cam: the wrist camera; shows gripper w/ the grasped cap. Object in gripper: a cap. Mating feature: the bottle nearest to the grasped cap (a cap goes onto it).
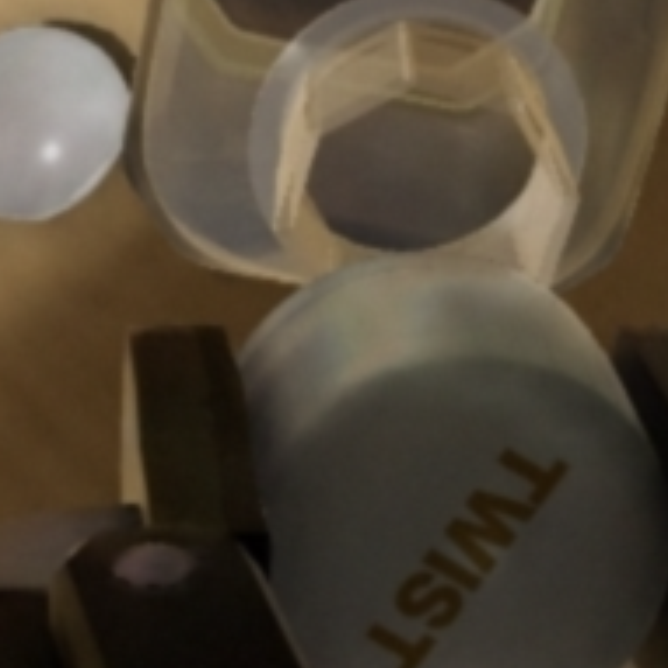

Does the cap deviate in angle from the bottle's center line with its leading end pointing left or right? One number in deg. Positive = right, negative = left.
-6.3
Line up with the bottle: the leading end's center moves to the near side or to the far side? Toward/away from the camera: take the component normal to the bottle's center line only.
Near side
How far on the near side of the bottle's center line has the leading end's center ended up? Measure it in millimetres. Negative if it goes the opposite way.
-8
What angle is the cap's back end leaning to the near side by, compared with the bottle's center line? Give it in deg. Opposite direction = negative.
3.5
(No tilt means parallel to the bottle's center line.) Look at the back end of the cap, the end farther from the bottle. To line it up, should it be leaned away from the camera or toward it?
Away
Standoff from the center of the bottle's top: 28 mm
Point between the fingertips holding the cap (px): (404, 448)
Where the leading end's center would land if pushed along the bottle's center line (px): (399, 309)
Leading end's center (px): (412, 444)
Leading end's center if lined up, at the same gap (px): (441, 340)
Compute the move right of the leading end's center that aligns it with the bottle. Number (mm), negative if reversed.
3
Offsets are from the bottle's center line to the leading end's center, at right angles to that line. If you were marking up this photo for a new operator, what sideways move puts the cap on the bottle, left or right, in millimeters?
Right, 3 mm
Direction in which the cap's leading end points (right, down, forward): [0.00, -0.27, 0.96]
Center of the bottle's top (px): (424, 217)
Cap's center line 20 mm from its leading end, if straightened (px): (424, 570)
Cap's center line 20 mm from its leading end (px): (454, 550)
